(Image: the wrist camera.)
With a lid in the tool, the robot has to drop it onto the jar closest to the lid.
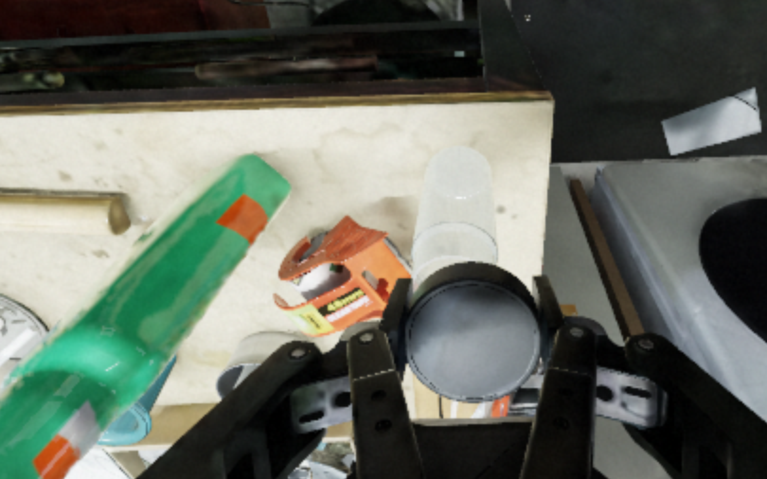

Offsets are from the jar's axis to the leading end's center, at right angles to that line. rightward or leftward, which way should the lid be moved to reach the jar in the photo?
leftward
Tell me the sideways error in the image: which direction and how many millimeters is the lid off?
Right, 8.8 mm
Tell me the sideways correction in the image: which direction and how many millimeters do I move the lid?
Left, 8.8 mm
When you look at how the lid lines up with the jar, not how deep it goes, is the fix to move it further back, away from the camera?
Yes
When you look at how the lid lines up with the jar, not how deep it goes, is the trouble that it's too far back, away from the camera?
No
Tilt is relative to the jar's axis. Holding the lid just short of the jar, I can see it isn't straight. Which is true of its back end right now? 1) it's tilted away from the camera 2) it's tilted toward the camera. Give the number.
2
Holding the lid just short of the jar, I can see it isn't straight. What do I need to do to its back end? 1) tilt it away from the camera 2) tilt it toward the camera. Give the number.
1
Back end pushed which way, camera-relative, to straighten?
Away from the camera.
